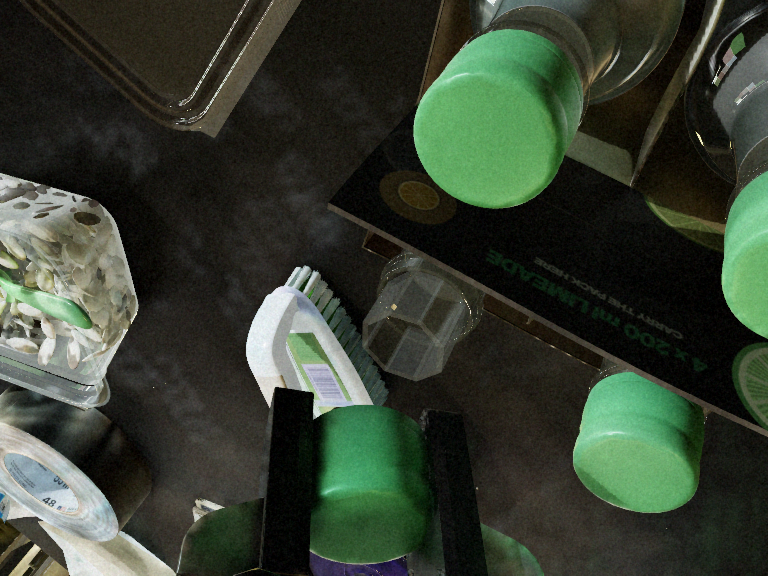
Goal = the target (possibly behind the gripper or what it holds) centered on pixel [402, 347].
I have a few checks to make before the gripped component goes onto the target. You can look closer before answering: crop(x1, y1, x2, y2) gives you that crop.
crop(240, 210, 550, 520)
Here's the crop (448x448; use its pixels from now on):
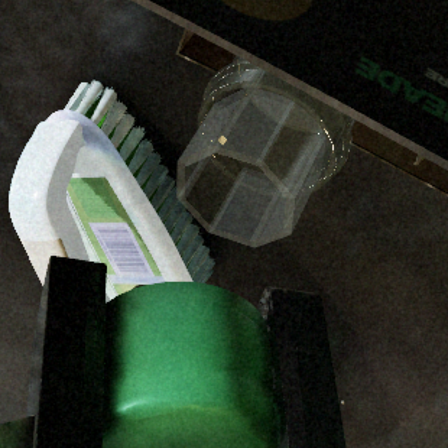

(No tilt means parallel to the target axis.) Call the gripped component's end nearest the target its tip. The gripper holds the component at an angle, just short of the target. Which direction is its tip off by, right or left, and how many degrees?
Left, 23 degrees

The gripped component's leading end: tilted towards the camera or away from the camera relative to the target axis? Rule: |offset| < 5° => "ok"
Away

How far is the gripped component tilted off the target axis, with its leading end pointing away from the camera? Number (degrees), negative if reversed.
8

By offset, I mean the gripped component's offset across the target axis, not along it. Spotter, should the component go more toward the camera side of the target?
Yes
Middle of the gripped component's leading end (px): (177, 340)
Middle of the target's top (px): (234, 198)
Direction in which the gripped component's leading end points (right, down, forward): [-0.04, -0.65, 0.76]
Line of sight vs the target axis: 49°
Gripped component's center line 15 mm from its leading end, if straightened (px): (128, 429)
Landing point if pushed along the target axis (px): (244, 215)
